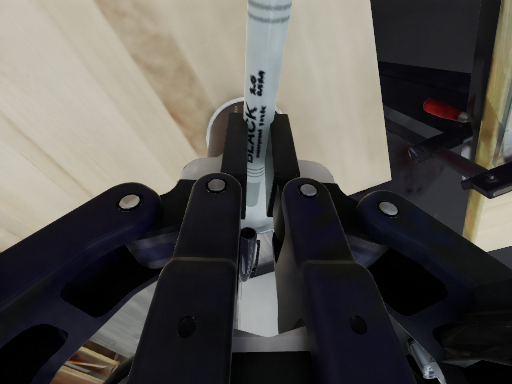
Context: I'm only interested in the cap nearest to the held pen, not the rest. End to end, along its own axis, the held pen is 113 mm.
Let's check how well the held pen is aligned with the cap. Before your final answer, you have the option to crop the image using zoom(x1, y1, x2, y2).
zoom(170, 130, 300, 260)
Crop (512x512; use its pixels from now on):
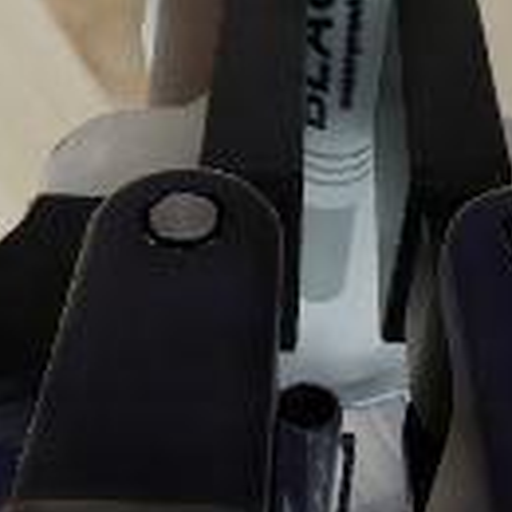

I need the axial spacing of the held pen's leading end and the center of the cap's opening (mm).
27.5 mm

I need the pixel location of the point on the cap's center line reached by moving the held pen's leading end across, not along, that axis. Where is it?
(317, 278)

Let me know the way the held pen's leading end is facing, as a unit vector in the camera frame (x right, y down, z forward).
[-0.07, 0.55, 0.83]

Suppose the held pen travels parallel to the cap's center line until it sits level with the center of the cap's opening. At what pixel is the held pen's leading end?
(307, 406)

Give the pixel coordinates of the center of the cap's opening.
(306, 406)

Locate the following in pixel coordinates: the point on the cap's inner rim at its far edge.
(308, 385)

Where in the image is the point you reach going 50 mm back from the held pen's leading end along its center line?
(341, 34)

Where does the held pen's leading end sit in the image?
(318, 278)

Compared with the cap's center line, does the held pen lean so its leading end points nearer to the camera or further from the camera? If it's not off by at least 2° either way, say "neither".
further

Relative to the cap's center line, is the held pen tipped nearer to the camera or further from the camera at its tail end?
nearer

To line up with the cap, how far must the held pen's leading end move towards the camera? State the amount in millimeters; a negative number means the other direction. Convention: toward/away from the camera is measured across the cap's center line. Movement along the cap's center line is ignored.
0.1

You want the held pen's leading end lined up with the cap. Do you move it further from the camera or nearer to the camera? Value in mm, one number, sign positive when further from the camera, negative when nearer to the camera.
-0.1

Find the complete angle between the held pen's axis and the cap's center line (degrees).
22.9°
